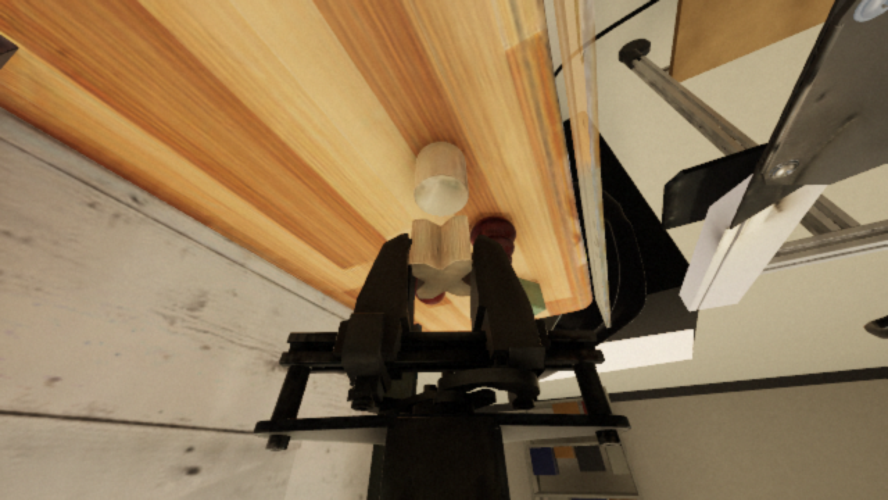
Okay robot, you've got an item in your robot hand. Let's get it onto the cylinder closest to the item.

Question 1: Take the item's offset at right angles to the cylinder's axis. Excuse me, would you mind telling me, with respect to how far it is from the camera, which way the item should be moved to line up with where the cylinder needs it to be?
Farther from the camera
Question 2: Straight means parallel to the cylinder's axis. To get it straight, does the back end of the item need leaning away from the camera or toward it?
Away from the camera
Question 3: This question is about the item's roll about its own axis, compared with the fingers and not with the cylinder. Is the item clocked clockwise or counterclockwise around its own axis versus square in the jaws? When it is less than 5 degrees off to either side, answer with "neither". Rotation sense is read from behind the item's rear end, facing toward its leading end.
counterclockwise
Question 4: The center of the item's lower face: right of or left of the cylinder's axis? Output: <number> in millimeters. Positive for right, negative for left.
0.3
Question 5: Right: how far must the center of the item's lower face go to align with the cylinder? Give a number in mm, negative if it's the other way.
-0.3
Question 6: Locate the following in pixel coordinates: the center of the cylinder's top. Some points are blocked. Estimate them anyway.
[441, 197]
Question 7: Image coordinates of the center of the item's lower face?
[442, 237]
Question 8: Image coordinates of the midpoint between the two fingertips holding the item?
[442, 252]
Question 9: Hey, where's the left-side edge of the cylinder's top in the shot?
[413, 197]
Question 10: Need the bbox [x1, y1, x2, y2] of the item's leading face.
[411, 214, 469, 256]
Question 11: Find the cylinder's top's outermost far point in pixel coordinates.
[441, 217]
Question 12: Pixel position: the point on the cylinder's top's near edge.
[441, 174]
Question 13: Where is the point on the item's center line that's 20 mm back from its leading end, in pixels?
[442, 272]
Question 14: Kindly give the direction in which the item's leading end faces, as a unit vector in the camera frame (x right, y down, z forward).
[-0.01, -0.75, 0.66]
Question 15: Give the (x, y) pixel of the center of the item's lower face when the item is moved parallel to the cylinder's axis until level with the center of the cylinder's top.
[441, 195]
